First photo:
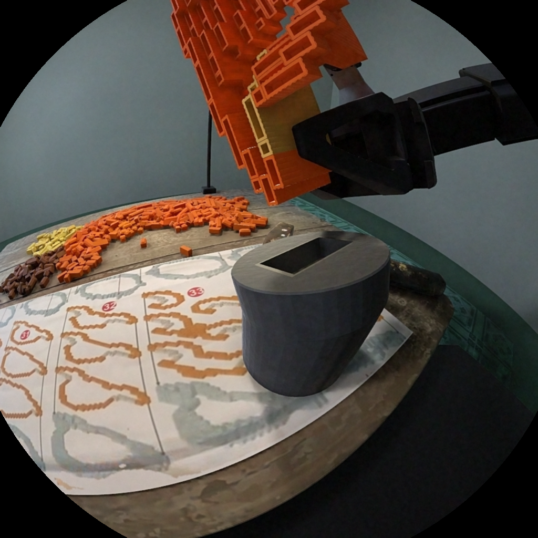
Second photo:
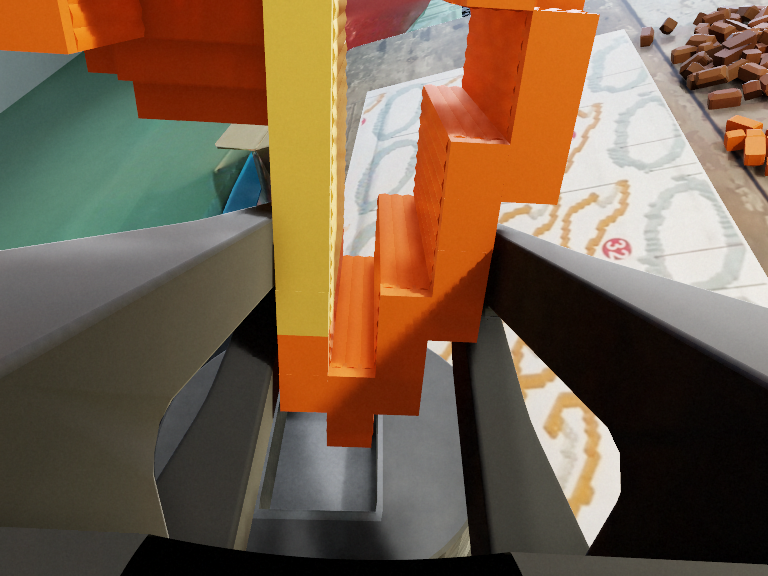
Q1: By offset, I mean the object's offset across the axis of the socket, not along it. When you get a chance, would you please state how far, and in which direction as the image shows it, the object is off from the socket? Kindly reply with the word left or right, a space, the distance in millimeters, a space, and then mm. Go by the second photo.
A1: right 5.5 mm
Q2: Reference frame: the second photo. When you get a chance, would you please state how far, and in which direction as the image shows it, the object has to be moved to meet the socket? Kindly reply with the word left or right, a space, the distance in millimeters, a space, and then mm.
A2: left 5.5 mm
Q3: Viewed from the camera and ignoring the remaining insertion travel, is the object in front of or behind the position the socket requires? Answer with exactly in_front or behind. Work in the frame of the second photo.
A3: in_front
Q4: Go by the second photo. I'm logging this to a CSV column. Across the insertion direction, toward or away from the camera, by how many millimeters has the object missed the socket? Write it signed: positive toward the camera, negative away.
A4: 9.1
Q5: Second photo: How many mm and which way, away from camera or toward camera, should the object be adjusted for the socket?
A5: 9.1 mm away from the camera.
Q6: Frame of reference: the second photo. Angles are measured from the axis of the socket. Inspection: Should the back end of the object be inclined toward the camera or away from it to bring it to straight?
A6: The back end should be inclined 7° toward the camera.
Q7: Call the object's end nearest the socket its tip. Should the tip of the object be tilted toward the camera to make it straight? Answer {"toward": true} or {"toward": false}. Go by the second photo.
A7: {"toward": false}
